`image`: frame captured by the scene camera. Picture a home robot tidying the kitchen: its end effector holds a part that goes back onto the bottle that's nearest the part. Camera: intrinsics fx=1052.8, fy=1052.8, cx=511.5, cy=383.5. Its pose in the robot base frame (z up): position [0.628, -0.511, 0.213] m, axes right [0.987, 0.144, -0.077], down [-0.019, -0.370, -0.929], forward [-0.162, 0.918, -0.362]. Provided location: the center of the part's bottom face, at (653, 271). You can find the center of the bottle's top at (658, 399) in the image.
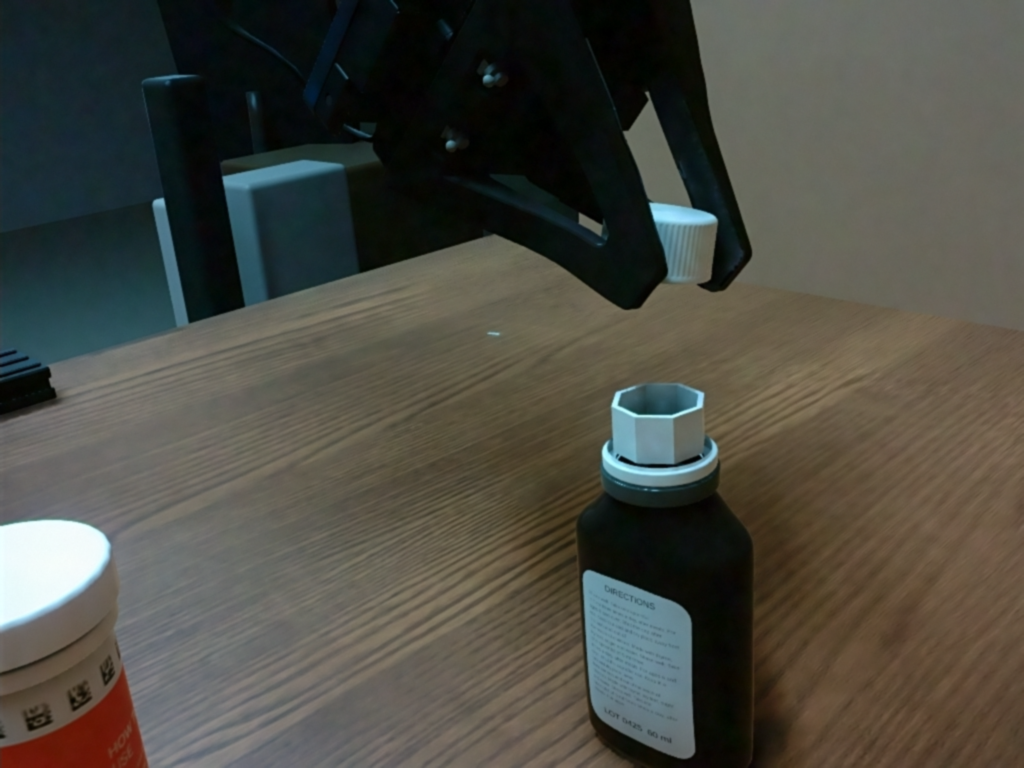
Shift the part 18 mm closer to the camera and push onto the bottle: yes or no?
No. Swing the part's back end 9.2° left and 4.6° closer to the camera, pivoting on its lower end. Then make that move, and push it straight on.

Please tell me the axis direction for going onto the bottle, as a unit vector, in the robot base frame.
[0.00, 0.00, -1.00]

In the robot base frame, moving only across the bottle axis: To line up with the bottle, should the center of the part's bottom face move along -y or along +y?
-y

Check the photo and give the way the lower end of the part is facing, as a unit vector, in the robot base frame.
[-0.16, -0.08, -0.98]

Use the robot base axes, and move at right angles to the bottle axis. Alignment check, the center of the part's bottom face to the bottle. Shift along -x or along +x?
+x

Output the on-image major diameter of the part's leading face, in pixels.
115

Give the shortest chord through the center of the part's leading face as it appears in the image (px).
22

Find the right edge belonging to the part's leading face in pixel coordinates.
(710, 278)

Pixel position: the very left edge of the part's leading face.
(596, 265)

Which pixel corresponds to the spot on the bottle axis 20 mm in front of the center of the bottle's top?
(655, 325)

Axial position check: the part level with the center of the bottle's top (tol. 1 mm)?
No

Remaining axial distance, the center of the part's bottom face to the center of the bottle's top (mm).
29 mm

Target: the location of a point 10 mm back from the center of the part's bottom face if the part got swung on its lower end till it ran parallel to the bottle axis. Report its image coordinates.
(652, 233)

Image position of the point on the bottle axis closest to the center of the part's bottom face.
(654, 291)

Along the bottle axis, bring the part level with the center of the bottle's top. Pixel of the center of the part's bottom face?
(656, 374)

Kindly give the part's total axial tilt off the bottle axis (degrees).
10.3
